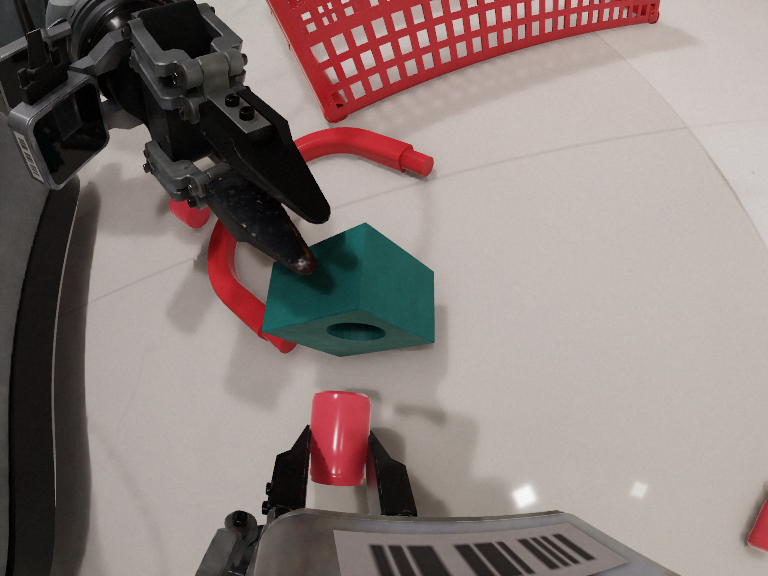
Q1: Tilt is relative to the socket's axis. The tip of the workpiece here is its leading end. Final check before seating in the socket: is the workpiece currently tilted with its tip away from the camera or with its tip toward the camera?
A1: It is tilted with its tip 2.7° toward the camera.

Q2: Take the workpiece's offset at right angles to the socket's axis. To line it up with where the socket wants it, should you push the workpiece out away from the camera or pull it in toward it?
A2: Pull in

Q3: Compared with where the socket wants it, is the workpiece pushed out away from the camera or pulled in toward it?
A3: Pushed out

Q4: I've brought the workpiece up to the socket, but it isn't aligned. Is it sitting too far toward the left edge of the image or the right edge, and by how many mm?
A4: The left edge, 4 mm
